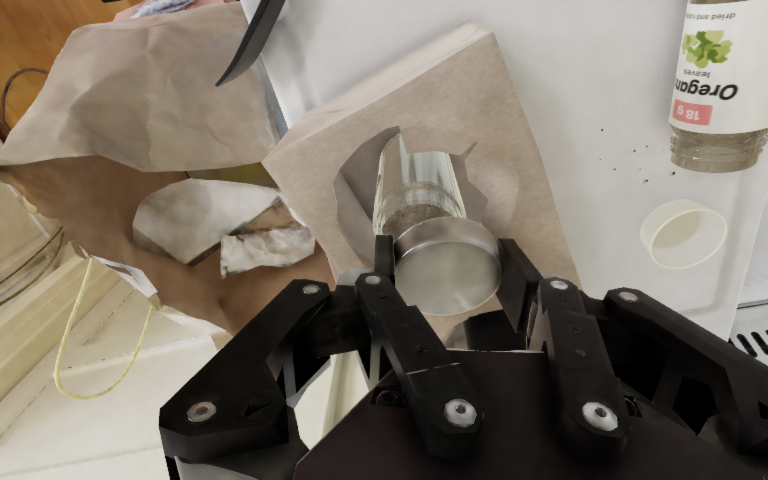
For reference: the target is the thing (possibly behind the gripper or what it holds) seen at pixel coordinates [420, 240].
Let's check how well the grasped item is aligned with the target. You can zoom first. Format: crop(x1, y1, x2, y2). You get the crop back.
crop(320, 130, 580, 390)
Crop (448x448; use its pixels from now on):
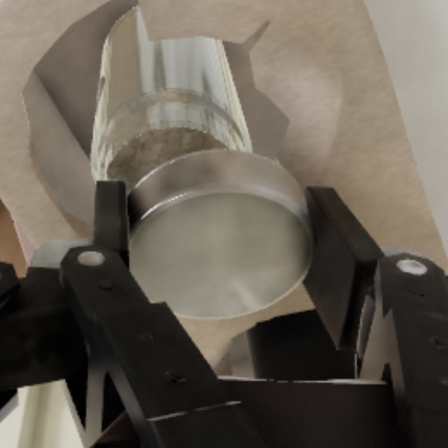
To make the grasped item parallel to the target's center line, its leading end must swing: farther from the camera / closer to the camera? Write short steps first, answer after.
Leading end at [212, 221]
10 mm back along its center line: [217, 250]
If it were straight, that would be at [216, 245]
The difference has a component of 5.6 px farther from the camera
At about 3.48 px/mm, that's 5.6 / 3.48 = 1.6 mm
Its back end leans asin(1.6 / 10) = 9° that way, so its leading end points closer to the camera
=> farther
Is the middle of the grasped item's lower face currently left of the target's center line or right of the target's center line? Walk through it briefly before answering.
Leading end at [212, 221], target at [173, 190]
Gap along the axis ≈ 9.0 mm
Pushed straight on, it lands at [208, 200]
Its miss has a component of 33.9 px right
Scale that way ≈ 4.0 px/mm
Offset = 33.9 / 4.0 = 8.5 mm
=> right
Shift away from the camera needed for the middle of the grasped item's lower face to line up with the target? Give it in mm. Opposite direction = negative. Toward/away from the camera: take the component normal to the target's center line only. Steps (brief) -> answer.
Leading end at [212, 221], target at [173, 190]
Gap along the axis ≈ 9.0 mm
Pushed straight on, it lands at [208, 200]
Its miss has a component of 14.8 px farther from the camera
Scale that way ≈ 3.34 px/mm
Offset = 14.8 / 3.34 = 4.4 mm
=> -4.4
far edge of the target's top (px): [182, 252]
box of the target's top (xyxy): [95, 120, 251, 252]
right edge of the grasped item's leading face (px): [306, 209]
